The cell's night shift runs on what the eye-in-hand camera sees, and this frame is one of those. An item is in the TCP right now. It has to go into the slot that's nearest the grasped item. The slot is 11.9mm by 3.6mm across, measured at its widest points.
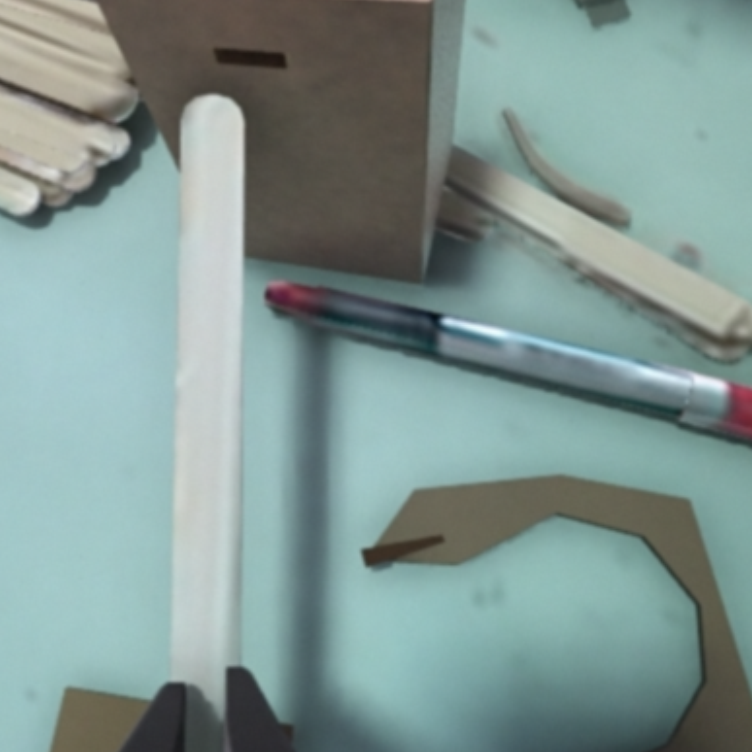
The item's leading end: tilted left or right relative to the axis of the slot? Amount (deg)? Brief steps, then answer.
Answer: Leading end at (212, 96)
50 mm back along its center line: (208, 402)
If it were straight, that would be at (119, 383)
The difference has a component of 91.5 px right
At about 6.78 px/mm, that's 91.5 / 6.78 = 13.5 mm
Its back end leans asin(13.5 / 50) = 16° that way, so its leading end points left
Answer: Left, 16 degrees
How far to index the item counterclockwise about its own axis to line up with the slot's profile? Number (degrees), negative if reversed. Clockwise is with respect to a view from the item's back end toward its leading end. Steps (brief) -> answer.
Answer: Across its leading end, its midline runs from (190, 96) to (235, 97)
Matched to the slot, that would run from (190, 99) to (234, 94)
So it's rolled about 14° clockwise
Answer: 14
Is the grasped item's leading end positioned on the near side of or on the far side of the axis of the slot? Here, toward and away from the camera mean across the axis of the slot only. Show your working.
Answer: Leading end at (212, 96), slot at (250, 58)
Gap along the axis ≈ 5.3 mm
Pushed straight in, it lands at (221, 70)
Its miss has a component of 20.9 px to the far side
Scale that way ≈ 3.93 px/mm
Offset = 20.9 / 3.93 = 5.3 mm
Answer: Far side
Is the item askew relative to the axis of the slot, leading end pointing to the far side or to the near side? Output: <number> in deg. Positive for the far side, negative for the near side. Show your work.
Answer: If it were straight, the item would be seen about 56° from end-on
It's seen about 60° from end-on
Its back end leans 60 - 56 = 4° to the far side, so its leading end points to the near side
Answer: -4
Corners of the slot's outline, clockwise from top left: (212, 47), (284, 53), (287, 69), (217, 63)
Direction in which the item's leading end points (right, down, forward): [0.01, -0.98, 0.18]
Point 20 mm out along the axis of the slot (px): (215, 166)
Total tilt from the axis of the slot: 16 degrees
